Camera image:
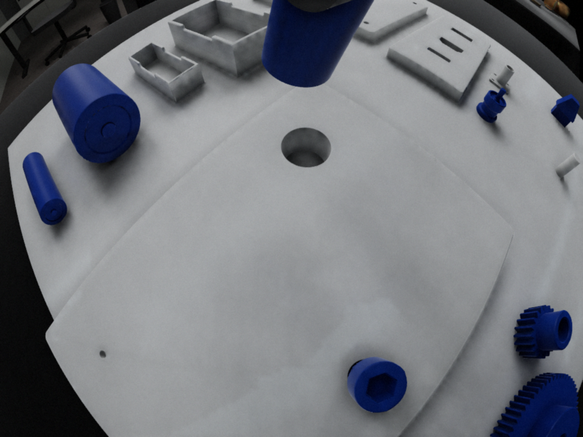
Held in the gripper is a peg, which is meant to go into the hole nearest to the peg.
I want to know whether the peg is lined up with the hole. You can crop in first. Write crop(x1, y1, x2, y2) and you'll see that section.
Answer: crop(120, 0, 380, 260)
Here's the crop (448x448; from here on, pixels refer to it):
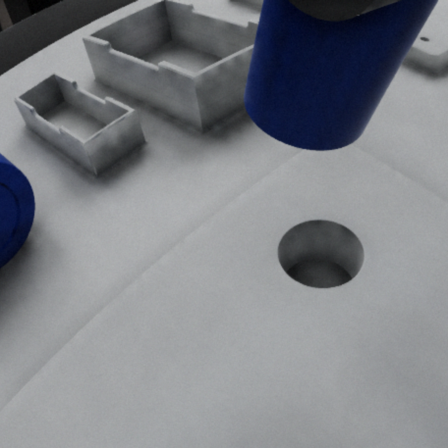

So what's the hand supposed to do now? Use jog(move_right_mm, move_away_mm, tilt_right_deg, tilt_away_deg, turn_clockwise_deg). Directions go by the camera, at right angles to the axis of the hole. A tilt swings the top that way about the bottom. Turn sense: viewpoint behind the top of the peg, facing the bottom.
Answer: jog(3.7, 4.1, -13, 10, 0)

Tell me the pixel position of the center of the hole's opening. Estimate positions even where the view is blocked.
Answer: [321, 251]

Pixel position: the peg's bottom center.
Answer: [306, 106]

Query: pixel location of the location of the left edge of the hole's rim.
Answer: [278, 249]

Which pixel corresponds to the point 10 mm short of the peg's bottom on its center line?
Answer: [327, 49]

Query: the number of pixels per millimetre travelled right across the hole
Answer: 5.1

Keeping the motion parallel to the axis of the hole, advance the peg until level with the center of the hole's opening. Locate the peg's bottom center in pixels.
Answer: [301, 267]

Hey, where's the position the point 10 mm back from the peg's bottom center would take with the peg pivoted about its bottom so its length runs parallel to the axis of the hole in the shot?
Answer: [308, 39]
